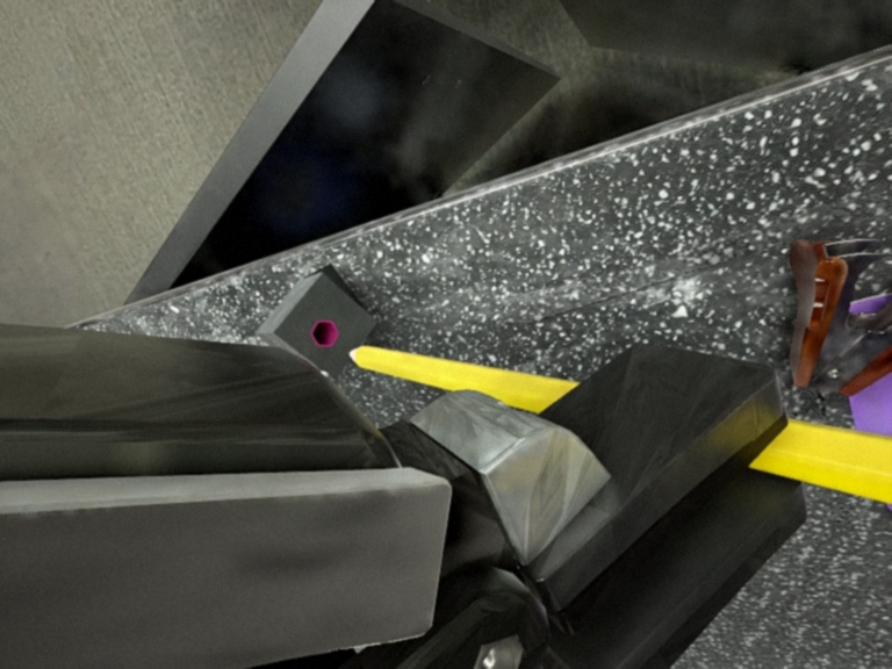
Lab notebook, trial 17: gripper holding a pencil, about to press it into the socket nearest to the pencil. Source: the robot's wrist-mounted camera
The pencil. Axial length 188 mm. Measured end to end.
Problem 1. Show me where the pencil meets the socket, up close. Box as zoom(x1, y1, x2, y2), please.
zoom(270, 280, 410, 420)
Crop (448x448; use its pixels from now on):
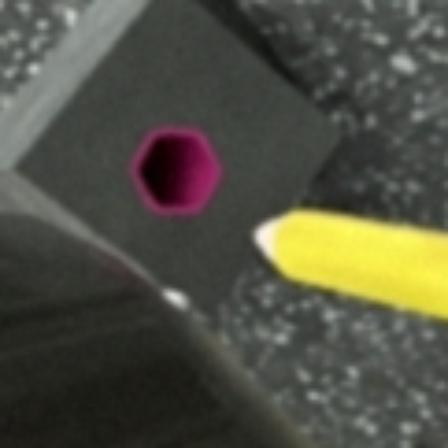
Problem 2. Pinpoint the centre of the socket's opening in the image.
(176, 170)
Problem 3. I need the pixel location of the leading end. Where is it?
(250, 232)
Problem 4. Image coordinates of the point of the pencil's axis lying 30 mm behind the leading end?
(394, 263)
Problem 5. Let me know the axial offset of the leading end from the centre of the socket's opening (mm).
27.1 mm
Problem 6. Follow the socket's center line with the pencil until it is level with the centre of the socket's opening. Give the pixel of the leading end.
(161, 229)
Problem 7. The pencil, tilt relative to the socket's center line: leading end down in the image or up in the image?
up
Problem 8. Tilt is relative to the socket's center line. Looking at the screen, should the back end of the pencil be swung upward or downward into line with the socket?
upward
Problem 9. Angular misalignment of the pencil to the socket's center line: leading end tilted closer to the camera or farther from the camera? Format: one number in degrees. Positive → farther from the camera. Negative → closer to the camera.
-2
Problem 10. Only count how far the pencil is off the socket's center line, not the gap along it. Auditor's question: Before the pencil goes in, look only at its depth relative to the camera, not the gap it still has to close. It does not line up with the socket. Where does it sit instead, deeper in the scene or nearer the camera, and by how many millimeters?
Nearer the camera, 1.9 mm
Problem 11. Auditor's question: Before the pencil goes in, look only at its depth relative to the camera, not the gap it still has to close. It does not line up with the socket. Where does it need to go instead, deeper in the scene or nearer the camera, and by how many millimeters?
Deeper in the scene, 1.9 mm
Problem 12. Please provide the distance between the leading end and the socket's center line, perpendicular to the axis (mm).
7.2 mm
